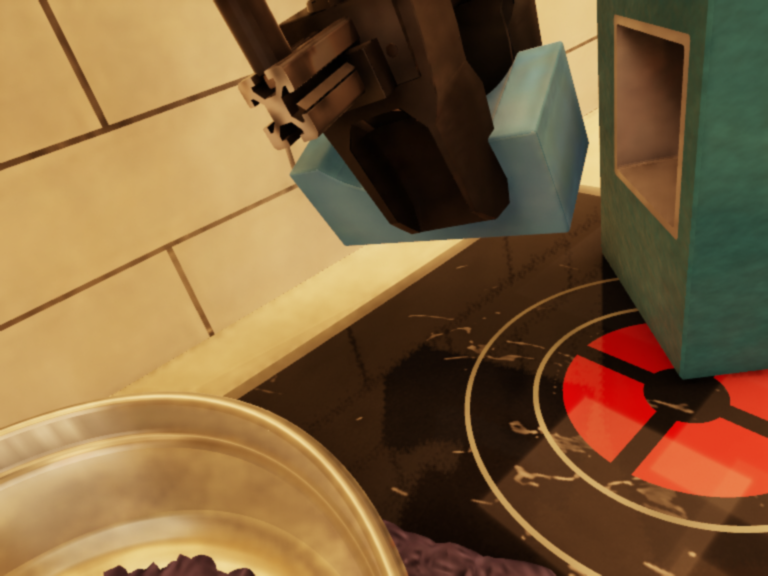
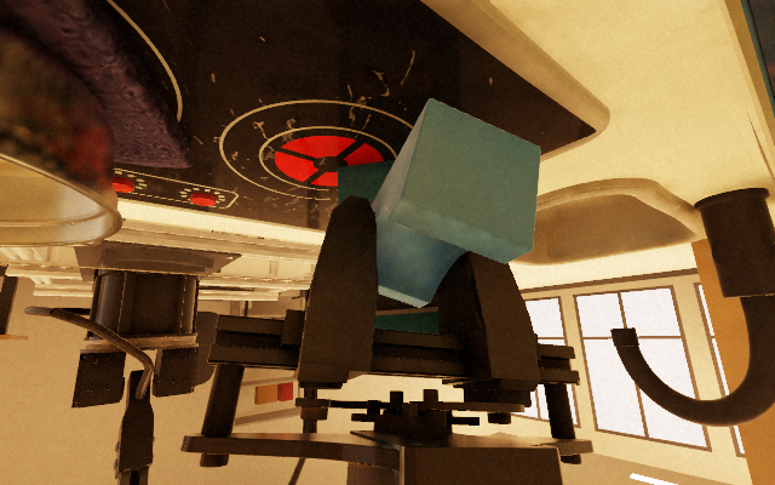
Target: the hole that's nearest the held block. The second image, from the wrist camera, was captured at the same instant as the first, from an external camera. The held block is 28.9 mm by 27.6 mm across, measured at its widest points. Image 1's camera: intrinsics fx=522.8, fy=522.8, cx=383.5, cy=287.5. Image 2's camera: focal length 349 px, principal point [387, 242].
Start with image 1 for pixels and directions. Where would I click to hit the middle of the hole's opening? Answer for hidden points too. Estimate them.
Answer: [643, 120]
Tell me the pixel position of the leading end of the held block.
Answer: [566, 137]
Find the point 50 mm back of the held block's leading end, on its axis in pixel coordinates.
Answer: [373, 169]
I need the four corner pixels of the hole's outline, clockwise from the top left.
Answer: [616, 23], [684, 45], [673, 228], [616, 168]
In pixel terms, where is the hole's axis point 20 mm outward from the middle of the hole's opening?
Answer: [543, 140]
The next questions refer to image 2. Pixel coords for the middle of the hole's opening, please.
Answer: [397, 268]
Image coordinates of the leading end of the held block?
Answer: [391, 260]
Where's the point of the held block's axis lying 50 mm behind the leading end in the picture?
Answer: [453, 196]
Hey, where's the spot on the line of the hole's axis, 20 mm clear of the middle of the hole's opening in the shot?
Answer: [390, 258]
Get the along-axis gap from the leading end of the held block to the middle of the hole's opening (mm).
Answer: 15.3 mm
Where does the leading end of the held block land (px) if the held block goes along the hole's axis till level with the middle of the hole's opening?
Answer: [397, 267]
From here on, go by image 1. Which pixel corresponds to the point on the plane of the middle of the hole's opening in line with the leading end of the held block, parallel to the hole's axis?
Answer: [643, 122]
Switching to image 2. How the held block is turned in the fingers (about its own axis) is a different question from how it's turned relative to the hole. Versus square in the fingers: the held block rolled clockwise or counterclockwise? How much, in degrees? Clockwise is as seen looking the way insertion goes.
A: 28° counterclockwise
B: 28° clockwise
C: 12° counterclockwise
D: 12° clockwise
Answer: D
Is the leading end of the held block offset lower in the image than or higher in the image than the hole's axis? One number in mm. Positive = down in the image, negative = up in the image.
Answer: -0.3
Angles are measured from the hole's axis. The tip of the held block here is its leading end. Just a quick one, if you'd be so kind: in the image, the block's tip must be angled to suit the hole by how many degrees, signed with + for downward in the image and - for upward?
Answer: -8°
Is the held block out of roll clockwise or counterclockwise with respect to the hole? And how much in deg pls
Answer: Clockwise, 19°
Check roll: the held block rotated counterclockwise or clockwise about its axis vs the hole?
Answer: Clockwise
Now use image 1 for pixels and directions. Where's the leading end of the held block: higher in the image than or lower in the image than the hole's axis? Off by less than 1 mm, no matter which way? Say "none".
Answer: none
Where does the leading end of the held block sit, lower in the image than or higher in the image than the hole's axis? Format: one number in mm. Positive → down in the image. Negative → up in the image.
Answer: 0.4
